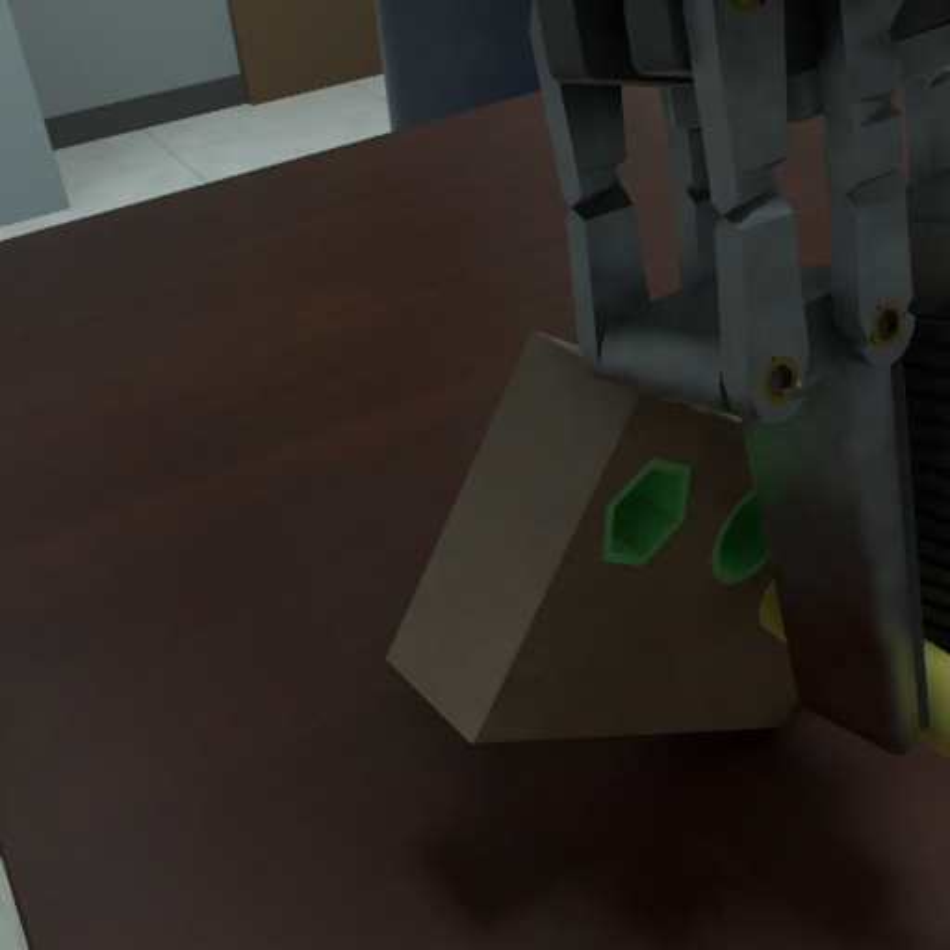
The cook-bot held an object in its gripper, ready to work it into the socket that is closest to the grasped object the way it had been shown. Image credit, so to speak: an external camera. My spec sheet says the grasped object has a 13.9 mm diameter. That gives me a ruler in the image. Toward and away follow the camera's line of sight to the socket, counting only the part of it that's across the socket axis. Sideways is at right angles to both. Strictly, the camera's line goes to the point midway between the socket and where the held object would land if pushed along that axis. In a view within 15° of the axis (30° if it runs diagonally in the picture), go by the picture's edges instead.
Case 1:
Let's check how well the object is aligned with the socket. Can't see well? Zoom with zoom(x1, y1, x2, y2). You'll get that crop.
zoom(560, 350, 950, 740)
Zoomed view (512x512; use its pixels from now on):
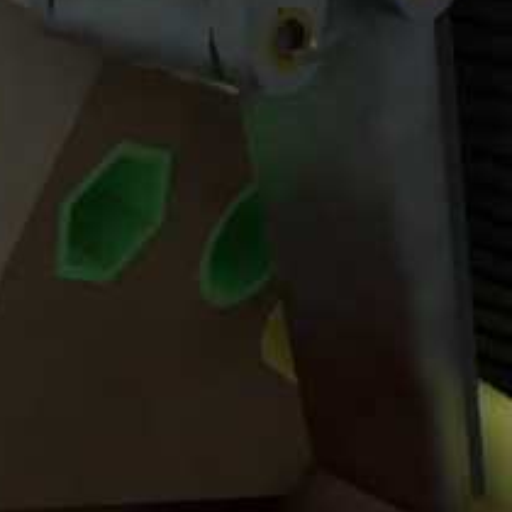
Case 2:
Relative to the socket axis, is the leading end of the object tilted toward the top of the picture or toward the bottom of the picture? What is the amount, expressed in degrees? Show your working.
Leading end at (286, 314)
30 mm back along its center line: (469, 438)
If it were straight, that would be at (472, 434)
The difference has a component of 4.7 px toward the bottom of the picture
At about 7.95 px/mm, that's 4.7 / 7.95 = 0.6 mm
Its back end leans asin(0.6 / 30) = 1° that way, so its leading end points toward the top of the picture
So: up, 1°
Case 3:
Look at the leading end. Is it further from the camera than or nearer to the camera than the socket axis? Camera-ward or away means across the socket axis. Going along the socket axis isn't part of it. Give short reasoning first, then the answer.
Leading end at (286, 314), socket at (252, 240)
Gap along the axis ≈ 6.9 mm
Pushed straight in, it lands at (248, 290)
Its miss has a component of 24.0 px further from the camera
Scale that way ≈ 3.49 px/mm
Offset = 24.0 / 3.49 = 6.9 mm
So: further
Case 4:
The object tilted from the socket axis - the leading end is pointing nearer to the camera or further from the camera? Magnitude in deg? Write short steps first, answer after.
If it were straight, the object would be seen about 64° from end-on
It's seen about 63° from end-on
Its back end leans 64 - 63 = 1° nearer to the camera, so its leading end points further from the camera
So: further, 1°
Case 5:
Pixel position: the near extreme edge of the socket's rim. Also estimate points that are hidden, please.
(225, 222)
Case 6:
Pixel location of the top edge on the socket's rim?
(287, 187)
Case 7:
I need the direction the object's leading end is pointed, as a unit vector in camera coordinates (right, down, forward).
[-0.58, -0.45, 0.68]
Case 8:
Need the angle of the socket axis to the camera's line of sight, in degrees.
61°
